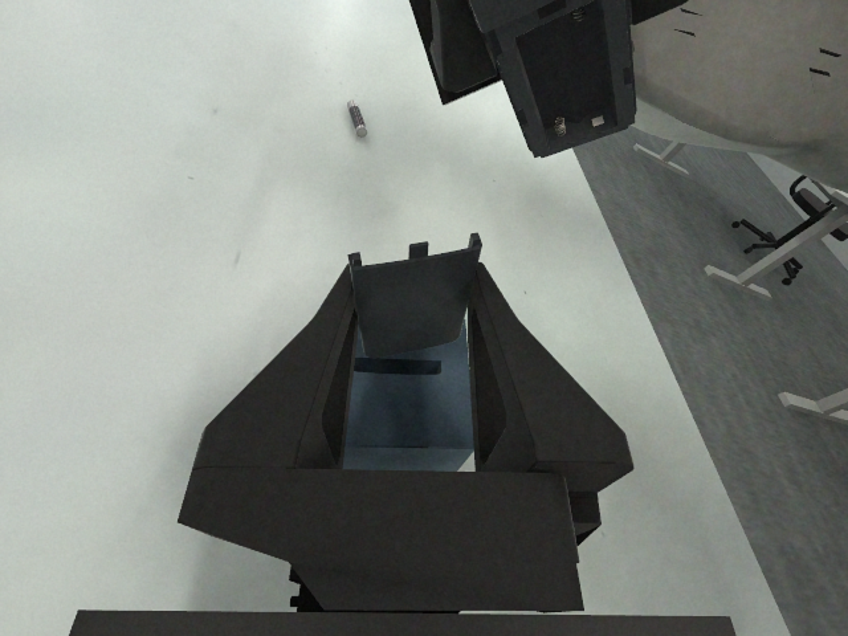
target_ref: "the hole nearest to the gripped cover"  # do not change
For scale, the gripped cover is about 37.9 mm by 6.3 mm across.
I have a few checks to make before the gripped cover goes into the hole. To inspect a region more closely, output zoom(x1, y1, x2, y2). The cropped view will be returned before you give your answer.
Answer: zoom(310, 200, 560, 450)
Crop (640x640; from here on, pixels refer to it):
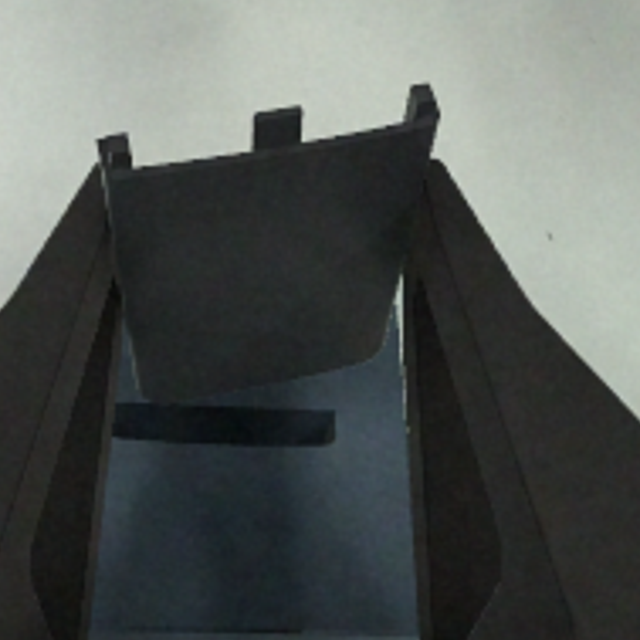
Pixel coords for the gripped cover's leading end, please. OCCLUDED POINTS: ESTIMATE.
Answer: (261, 372)
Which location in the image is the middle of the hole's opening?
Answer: (218, 425)
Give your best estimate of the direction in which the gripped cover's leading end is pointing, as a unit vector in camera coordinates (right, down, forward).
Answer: [-0.05, 0.51, 0.86]
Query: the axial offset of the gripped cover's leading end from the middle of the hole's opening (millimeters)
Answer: 15.4
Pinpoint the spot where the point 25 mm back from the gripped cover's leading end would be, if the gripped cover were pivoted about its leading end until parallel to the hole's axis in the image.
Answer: (280, 284)
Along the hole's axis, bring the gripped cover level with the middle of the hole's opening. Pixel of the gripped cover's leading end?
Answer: (251, 415)
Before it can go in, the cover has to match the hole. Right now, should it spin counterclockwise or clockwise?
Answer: clockwise
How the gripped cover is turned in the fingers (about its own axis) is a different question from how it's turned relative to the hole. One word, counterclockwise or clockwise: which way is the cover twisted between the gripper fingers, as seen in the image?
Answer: counterclockwise
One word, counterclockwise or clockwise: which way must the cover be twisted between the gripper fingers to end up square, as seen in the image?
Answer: clockwise
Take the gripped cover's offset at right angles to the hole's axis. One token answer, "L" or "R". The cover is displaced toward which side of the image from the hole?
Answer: R
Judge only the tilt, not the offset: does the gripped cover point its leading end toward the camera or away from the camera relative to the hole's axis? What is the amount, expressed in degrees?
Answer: 2° away
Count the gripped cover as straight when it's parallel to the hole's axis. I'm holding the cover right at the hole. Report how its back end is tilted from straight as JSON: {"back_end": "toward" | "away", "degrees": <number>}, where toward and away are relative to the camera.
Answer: {"back_end": "toward", "degrees": 2}
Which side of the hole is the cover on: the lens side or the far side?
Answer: the far side
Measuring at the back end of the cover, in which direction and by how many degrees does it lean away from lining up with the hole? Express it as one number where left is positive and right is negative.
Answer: +4°
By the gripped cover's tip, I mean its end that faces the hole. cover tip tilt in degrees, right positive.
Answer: 4
